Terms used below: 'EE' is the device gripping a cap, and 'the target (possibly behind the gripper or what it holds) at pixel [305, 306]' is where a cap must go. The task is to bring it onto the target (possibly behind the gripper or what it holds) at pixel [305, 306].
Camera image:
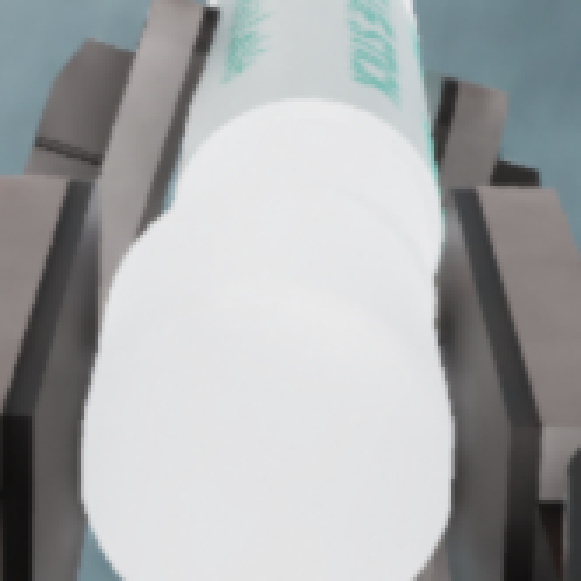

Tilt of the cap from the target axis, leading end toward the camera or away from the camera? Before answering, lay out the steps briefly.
Leading end at (268, 337)
20 mm back along its center line: (267, 444)
If it were straight, that would be at (262, 465)
The difference has a component of 20.2 px toward the camera
At about 14.73 px/mm, that's 20.2 / 14.73 = 1.4 mm
Its rear end leans asin(1.4 / 20) = 4° that way, so its leading end points away from the camera
So: away

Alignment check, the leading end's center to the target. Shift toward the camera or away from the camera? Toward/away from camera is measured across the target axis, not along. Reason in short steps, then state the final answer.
Leading end at (268, 337), target at (305, 306)
Gap along the axis ≈ 14.7 mm
Pushed straight on, it lands at (271, 260)
Its miss has a component of 44.8 px toward the camera
Scale that way ≈ 12.16 px/mm
Offset = 44.8 / 12.16 = 3.7 mm
So: away

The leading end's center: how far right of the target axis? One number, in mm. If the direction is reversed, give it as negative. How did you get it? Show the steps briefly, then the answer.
Leading end at (268, 337), target at (305, 306)
Gap along the axis ≈ 14.7 mm
Pushed straight on, it lands at (271, 260)
Its miss has a component of 35.0 px left
Scale that way ≈ 12.89 px/mm
Offset = 35.0 / 12.89 = 2.7 mm
So: -2.7

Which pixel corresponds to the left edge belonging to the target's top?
(174, 302)

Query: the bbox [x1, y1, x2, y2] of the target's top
[174, 182, 435, 426]

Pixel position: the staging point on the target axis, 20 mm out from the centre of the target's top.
(304, 419)

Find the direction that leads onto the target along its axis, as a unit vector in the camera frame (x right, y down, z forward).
[0.03, -0.19, 0.98]

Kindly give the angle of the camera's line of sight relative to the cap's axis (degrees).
19°

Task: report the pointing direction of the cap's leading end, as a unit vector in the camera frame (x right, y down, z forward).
[0.01, -0.13, 0.99]
